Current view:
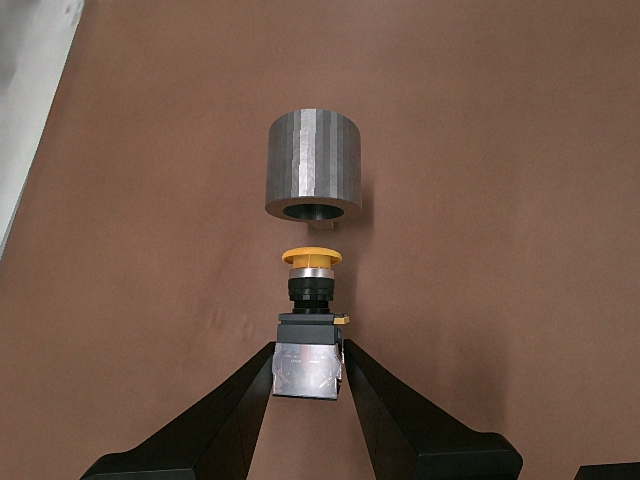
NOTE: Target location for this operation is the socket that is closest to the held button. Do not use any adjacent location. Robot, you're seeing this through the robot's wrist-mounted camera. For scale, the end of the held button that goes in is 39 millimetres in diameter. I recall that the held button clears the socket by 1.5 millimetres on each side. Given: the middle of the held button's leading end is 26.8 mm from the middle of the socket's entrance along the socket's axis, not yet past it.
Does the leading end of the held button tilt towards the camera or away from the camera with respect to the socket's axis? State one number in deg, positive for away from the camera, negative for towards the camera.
10

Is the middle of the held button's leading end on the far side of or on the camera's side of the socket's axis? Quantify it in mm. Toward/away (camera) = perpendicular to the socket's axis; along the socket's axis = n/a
Hard to tell from this view: somewhere between 4.0 mm to the camera's side and 8.0 mm to the far side. A closer look or another angle would help.
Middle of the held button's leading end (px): (312, 251)
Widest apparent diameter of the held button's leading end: 50 px
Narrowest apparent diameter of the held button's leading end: 13 px
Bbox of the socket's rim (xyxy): [282, 203, 344, 219]
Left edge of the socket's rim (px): (282, 212)
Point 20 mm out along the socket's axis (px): (312, 241)
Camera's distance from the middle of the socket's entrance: 14.4 cm
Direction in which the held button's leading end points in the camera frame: [0.00, -0.95, 0.31]
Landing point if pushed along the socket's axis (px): (312, 213)
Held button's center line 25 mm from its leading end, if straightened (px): (311, 290)
